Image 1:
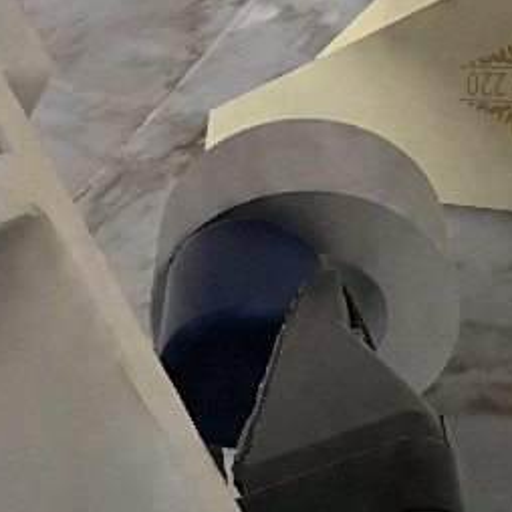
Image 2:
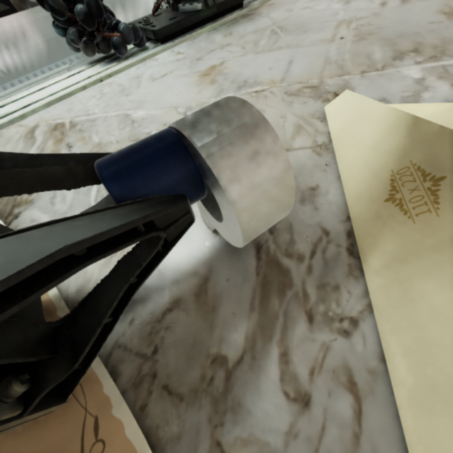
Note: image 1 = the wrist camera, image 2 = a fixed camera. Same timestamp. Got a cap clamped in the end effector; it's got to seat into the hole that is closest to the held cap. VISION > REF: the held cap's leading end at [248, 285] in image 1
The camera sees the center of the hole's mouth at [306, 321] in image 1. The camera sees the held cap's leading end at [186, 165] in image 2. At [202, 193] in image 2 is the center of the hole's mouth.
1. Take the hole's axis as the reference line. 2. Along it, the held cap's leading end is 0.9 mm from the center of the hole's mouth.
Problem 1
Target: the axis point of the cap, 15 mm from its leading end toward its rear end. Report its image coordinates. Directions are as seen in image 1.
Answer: [245, 342]

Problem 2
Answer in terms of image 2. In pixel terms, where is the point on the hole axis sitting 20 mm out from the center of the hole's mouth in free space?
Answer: [158, 220]

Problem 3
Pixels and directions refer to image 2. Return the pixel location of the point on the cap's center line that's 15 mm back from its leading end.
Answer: [148, 185]

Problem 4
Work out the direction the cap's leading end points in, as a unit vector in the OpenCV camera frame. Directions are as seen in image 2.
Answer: [0.81, -0.53, 0.24]

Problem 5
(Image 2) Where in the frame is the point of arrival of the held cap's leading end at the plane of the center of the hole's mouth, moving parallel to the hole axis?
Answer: [188, 164]

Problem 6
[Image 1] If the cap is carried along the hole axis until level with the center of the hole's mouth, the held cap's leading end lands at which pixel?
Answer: [248, 281]

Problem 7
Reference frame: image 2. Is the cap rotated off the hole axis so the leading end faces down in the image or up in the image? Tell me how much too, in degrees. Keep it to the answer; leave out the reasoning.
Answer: 1 degree down

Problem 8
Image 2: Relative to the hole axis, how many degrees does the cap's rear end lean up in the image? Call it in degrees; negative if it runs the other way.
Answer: +1

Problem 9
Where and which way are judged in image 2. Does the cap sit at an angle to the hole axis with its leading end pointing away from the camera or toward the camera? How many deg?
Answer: 1 degree away

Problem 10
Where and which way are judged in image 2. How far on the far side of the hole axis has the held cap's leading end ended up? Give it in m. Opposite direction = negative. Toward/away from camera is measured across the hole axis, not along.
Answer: -0.005

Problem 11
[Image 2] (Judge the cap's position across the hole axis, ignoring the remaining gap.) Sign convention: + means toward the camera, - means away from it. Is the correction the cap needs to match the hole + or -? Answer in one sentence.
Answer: The correction is -.
